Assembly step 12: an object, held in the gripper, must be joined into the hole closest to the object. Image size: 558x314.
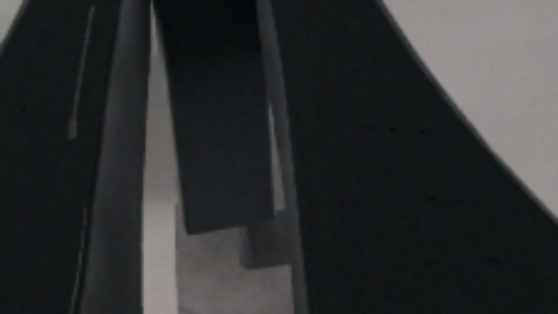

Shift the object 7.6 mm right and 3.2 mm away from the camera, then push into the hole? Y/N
No. Swing the object's tail end 6° left, pivoting on its leading end. Twist it 8° clockwise, as seen from its tail end. Then make that move, and push it straight in.
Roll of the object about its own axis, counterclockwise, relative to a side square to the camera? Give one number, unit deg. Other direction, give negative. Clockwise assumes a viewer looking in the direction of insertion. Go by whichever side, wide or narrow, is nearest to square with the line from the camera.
8
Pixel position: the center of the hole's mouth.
(285, 236)
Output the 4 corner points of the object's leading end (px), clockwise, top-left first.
(176, 193), (263, 177), (278, 224), (186, 241)
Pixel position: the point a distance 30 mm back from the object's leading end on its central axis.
(211, 48)
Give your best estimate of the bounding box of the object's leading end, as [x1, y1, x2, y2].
[176, 177, 278, 241]
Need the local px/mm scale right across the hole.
6.6
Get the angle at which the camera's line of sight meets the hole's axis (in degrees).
40°
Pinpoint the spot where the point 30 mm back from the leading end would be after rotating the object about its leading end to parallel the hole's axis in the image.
(184, 49)
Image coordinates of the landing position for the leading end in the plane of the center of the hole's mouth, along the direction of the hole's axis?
(240, 263)
